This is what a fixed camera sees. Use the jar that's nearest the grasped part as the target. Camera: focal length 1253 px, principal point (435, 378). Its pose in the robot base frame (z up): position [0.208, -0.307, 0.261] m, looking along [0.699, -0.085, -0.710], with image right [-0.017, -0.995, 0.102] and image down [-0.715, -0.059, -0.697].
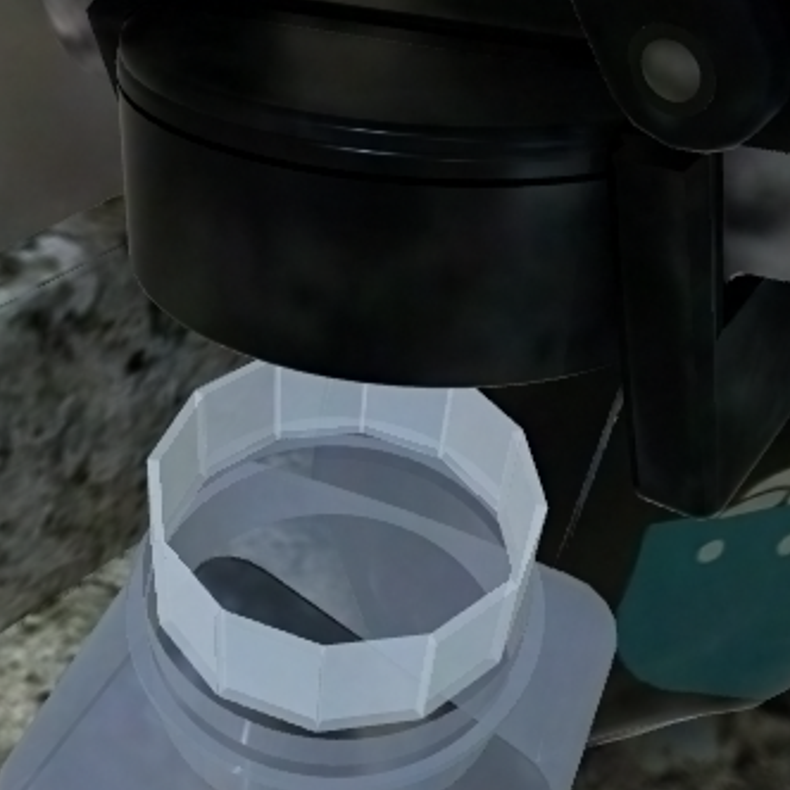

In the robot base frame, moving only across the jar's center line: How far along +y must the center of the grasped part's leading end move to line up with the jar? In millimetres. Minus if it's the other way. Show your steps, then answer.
Move right ≈ -5.0 mm, along [-0.06, -1.00, 0.00]
Move farther from the camera ≈ 3.1 mm, along [1.00, -0.06, 0.00]
y: -5.0 × -1.0 + 3.1 × -0.06 = 4.8 mm
=> 4.8
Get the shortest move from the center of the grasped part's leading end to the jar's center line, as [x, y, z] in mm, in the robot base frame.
[3.3, 4.8, 0.0]
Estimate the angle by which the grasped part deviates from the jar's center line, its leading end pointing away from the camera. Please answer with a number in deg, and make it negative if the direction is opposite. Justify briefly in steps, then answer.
If it were straight, the grasped part would be seen about 50° from end-on
It's seen about 66° from end-on
Its top leans 66 - 50 = 16° farther from the camera, so its leading end points closer to the camera
=> -16
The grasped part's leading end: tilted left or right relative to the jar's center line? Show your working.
Leading end at (420, 249)
20 mm back along its center line: (431, 35)
If it were straight, that would be at (442, 63)
The difference has a component of 12.9 px left
At about 11.89 px/mm, that's 12.9 / 11.89 = 1.1 mm
Its top leans asin(1.1 / 20) = 3° that way, so its leading end points right
=> right
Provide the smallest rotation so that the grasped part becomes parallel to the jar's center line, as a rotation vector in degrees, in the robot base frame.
[2, -16, 0]
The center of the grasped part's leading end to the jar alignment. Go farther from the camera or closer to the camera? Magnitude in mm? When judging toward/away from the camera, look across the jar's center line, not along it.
farther, 3.1 mm
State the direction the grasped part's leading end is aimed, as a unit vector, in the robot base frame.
[-0.27, -0.04, -0.96]
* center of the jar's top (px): (347, 483)
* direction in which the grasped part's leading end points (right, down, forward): [-0.06, 0.87, 0.49]
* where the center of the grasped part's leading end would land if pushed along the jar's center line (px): (388, 507)
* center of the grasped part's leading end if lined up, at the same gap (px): (369, 223)
